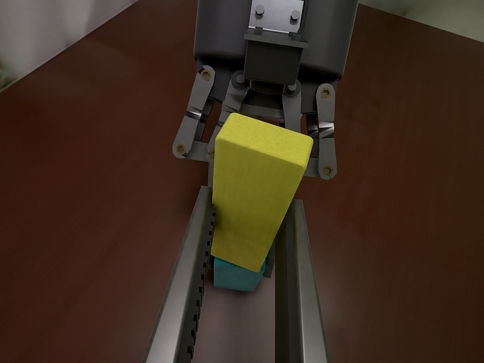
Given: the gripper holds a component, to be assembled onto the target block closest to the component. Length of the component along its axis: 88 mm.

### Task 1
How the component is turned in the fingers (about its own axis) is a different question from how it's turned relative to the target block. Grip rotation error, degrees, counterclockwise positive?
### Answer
-14°
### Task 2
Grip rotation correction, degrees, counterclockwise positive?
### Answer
+14°
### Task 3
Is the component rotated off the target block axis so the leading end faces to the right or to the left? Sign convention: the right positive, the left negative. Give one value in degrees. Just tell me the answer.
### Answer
-1
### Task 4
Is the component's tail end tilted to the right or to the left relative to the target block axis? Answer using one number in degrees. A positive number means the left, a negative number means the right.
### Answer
-1
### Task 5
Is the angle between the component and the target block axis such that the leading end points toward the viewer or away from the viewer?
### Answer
Toward
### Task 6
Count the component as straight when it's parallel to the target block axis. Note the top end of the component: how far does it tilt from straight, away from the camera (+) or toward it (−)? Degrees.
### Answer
6°
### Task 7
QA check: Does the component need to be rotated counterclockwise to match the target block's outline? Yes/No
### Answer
Yes
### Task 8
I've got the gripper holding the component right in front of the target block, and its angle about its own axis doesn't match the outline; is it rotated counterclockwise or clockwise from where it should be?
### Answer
It's rotated 14° clockwise from where it should be.
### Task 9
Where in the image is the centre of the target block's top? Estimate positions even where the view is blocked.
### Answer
[240, 254]
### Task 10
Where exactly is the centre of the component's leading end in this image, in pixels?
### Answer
[237, 253]
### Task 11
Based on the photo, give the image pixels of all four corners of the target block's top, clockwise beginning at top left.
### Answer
[218, 238], [266, 245], [264, 270], [213, 264]
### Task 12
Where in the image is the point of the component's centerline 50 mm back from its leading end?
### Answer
[249, 204]
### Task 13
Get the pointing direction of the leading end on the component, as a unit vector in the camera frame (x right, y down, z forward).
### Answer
[-0.11, 0.60, 0.79]
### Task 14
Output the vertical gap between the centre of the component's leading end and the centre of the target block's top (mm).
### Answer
1.9 mm
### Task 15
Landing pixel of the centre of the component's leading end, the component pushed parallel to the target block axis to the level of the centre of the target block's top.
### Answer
[237, 254]
